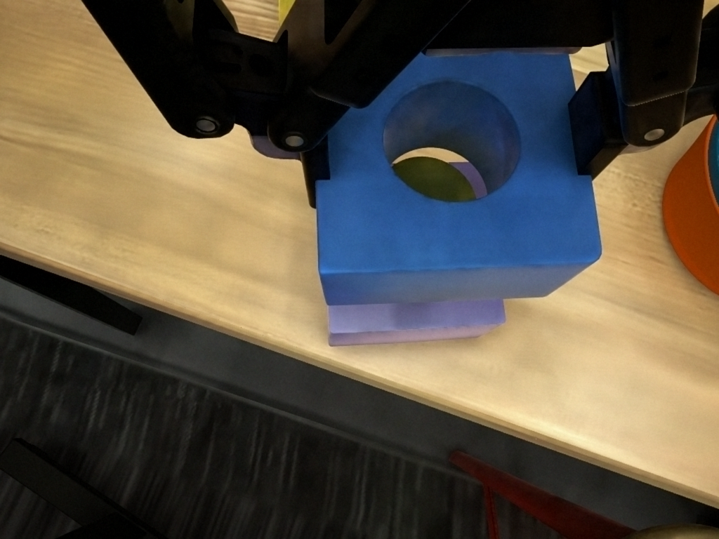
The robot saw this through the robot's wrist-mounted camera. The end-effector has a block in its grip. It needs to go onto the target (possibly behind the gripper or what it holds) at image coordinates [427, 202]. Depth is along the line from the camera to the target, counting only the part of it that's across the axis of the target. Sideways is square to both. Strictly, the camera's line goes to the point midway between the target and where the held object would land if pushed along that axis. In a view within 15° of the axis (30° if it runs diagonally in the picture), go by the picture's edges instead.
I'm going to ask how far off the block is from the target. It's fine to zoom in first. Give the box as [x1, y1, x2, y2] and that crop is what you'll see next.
[290, 0, 630, 340]
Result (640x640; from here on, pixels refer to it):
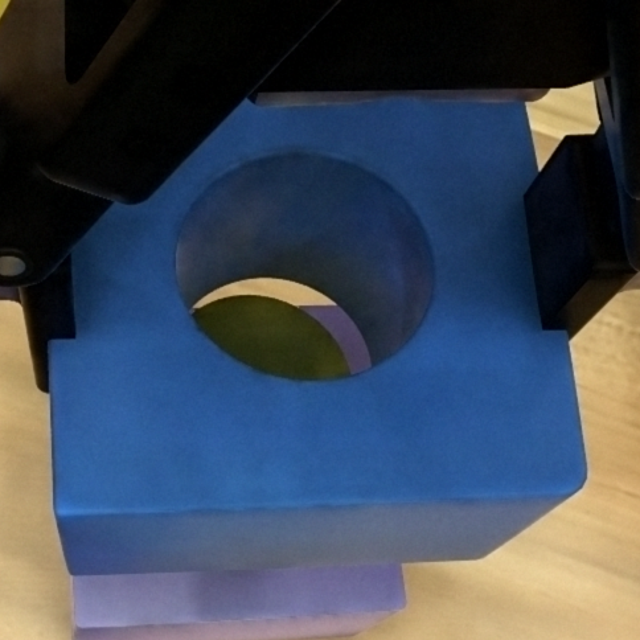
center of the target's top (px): [259, 380]
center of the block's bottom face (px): [266, 369]
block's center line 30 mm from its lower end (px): [294, 288]
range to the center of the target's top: 19.0 cm
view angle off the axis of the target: 27°
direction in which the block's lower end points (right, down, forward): [-0.01, 0.28, 0.96]
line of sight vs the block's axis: 26°
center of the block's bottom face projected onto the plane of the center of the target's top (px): [256, 388]
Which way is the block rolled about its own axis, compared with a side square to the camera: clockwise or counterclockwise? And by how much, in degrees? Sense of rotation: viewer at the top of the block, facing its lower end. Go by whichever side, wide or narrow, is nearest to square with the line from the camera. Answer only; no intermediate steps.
counterclockwise, 22°
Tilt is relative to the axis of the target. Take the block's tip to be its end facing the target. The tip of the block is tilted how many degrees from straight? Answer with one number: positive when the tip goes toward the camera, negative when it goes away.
-2°
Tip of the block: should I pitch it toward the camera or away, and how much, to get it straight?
Toward, 2°
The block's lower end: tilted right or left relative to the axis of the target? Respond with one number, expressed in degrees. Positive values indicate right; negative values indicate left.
4
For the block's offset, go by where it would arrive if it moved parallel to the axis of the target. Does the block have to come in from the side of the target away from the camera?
No
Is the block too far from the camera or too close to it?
Too close to the camera, by 1.7 mm.
